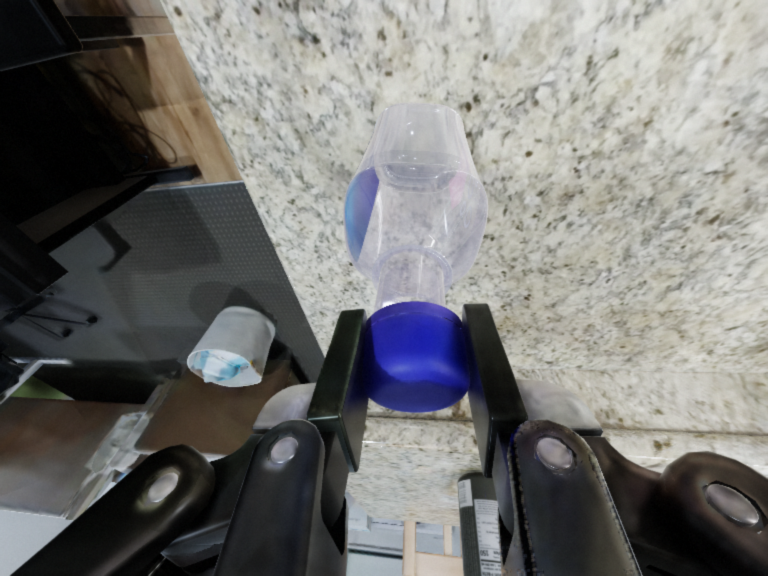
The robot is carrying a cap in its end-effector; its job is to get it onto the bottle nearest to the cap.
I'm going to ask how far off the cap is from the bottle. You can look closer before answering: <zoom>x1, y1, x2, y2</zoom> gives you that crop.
<zoom>330, 240, 540, 450</zoom>
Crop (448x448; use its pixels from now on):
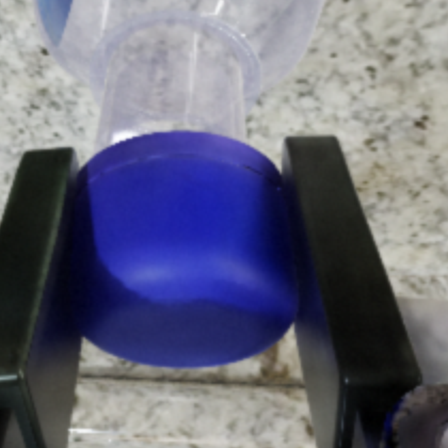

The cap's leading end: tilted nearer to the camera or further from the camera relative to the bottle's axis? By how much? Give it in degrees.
nearer, 4 degrees

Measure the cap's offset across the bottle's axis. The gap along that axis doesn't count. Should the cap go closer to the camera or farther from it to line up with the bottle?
Farther

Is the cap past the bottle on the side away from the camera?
No
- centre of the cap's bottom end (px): [177, 196]
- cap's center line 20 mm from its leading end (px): [181, 331]
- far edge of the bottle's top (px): [167, 214]
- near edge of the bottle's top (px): [171, 111]
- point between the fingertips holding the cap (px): [177, 194]
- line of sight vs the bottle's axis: 49 degrees
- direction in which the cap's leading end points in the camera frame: [0.04, -0.74, 0.67]
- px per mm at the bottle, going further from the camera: 4.0
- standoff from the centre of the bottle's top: 0.0097 m
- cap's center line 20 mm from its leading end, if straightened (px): [172, 326]
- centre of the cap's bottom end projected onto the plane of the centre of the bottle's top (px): [179, 147]
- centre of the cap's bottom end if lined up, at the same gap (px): [166, 216]
